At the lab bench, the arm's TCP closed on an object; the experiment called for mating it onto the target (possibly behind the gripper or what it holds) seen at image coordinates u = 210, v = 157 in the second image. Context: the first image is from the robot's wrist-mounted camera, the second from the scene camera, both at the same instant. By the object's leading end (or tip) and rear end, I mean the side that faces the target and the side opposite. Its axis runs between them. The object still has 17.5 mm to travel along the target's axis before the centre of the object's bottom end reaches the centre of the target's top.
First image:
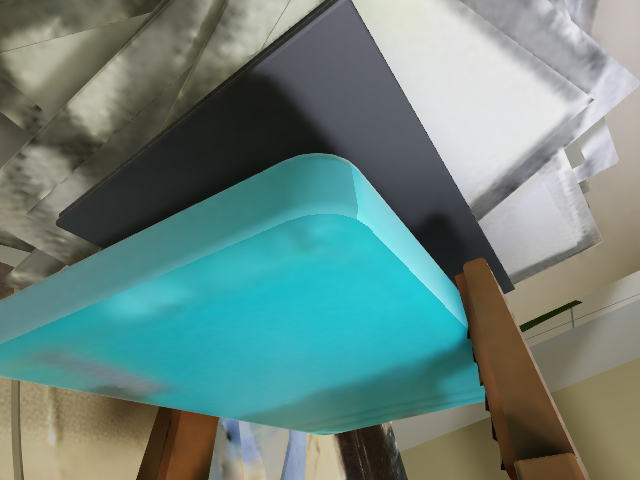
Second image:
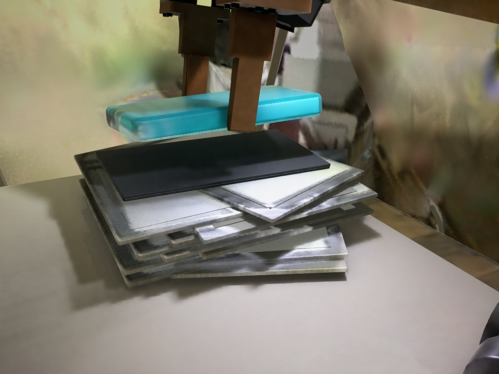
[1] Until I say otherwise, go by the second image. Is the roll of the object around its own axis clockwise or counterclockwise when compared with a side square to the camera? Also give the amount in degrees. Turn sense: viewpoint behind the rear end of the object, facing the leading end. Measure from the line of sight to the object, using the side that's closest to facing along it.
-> 20 degrees counterclockwise
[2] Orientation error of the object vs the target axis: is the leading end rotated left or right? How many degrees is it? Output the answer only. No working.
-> 5 degrees right
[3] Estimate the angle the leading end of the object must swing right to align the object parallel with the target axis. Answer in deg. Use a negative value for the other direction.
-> -5
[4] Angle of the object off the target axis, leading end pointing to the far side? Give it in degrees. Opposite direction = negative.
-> -8
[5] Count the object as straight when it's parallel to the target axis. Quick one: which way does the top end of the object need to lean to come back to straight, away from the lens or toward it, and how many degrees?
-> Toward the lens, 8°
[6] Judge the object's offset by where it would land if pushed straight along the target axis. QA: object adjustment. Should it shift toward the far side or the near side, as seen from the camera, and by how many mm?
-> Near side, 11 mm
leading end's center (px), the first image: (318, 333)
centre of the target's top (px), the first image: (347, 266)
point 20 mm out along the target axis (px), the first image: (368, 334)
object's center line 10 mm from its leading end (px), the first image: (322, 377)
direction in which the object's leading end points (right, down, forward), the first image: [-0.09, -0.83, 0.56]
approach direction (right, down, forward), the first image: [-0.21, -0.75, 0.63]
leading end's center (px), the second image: (215, 120)
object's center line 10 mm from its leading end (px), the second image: (213, 103)
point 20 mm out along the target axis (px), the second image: (210, 122)
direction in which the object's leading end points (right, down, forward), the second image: [0.08, 0.96, 0.27]
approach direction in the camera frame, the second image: [-0.01, 0.92, 0.39]
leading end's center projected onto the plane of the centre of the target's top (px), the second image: (215, 150)
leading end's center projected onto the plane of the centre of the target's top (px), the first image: (304, 273)
